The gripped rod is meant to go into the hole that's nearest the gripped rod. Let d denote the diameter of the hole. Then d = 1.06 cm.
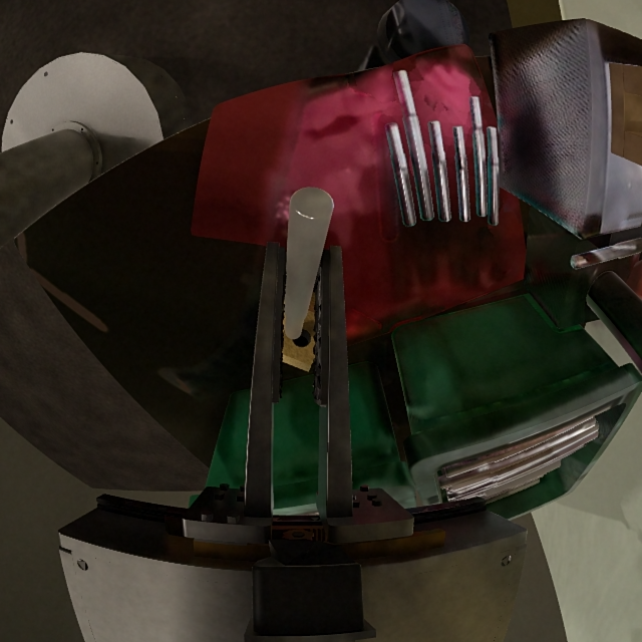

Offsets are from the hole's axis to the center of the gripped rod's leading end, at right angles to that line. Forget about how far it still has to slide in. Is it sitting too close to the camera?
No
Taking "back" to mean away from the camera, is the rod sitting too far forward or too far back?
too far back
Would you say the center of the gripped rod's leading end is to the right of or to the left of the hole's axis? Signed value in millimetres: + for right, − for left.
-5.7
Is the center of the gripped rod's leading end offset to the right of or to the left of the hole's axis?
Left
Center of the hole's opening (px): (301, 338)
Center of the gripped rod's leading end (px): (293, 331)
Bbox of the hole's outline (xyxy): [293, 329, 310, 346]
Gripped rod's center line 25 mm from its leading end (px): (294, 319)
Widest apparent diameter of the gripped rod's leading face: 16 px
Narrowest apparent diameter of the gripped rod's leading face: 16 px
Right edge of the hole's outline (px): (310, 339)
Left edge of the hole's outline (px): (293, 336)
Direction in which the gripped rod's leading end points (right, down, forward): [-0.12, 0.30, 0.95]
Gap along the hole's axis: 2.3 mm
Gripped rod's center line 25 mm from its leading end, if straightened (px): (294, 318)
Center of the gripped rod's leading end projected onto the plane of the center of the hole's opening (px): (293, 332)
